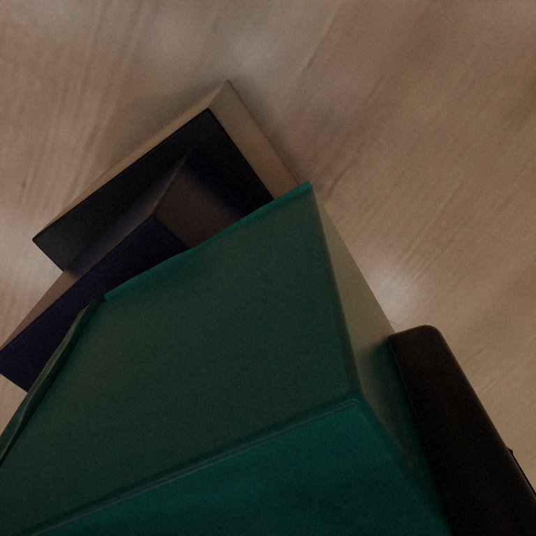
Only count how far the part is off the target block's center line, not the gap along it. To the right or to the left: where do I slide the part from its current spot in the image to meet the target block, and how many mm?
To the left, 17.3 mm
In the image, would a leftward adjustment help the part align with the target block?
Yes
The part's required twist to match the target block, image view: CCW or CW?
CCW
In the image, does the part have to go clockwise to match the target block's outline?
No.
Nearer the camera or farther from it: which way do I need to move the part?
Farther from it.
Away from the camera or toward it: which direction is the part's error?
Toward the camera.
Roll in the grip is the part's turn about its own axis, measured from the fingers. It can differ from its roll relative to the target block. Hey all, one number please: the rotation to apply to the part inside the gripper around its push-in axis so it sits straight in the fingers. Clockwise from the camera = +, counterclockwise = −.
10°
